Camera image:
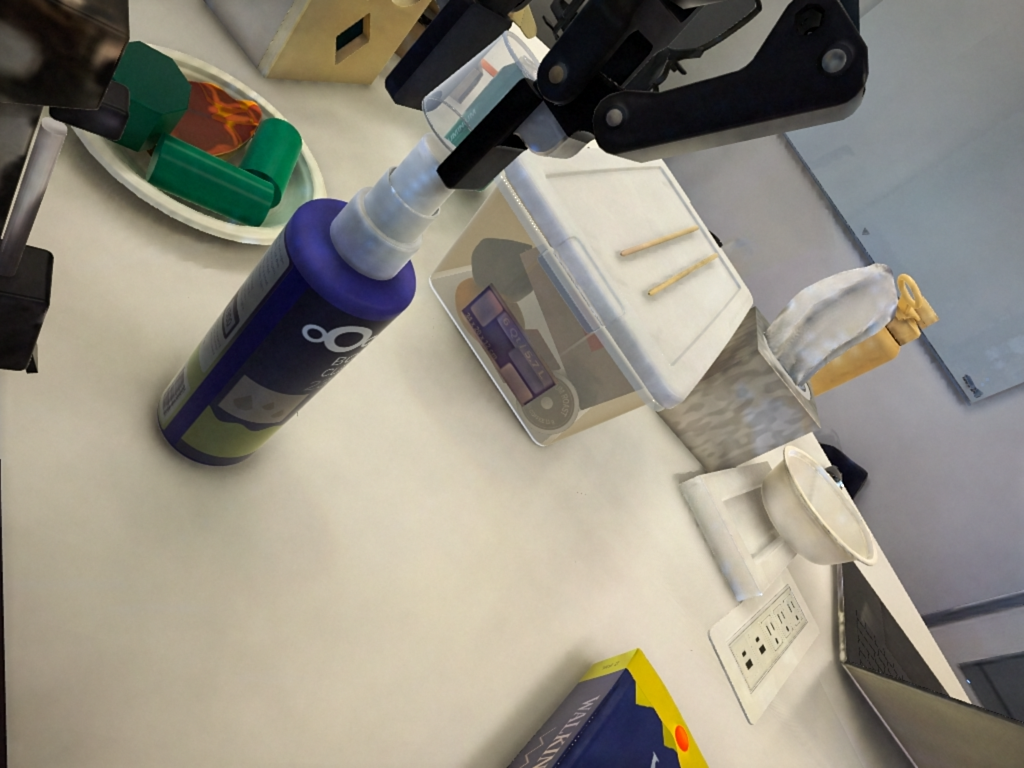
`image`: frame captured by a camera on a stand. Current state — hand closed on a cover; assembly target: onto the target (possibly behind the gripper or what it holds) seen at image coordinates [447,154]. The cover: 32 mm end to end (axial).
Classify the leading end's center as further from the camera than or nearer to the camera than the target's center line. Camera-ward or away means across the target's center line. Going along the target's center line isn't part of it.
Further
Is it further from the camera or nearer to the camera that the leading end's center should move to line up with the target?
Nearer
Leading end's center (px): (453, 132)
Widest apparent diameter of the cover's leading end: 88 px
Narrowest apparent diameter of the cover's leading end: 32 px
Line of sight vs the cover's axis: 68 degrees
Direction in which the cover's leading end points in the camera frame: [-0.73, 0.44, 0.53]
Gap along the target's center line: 0.0035 m
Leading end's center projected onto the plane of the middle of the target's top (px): (446, 140)
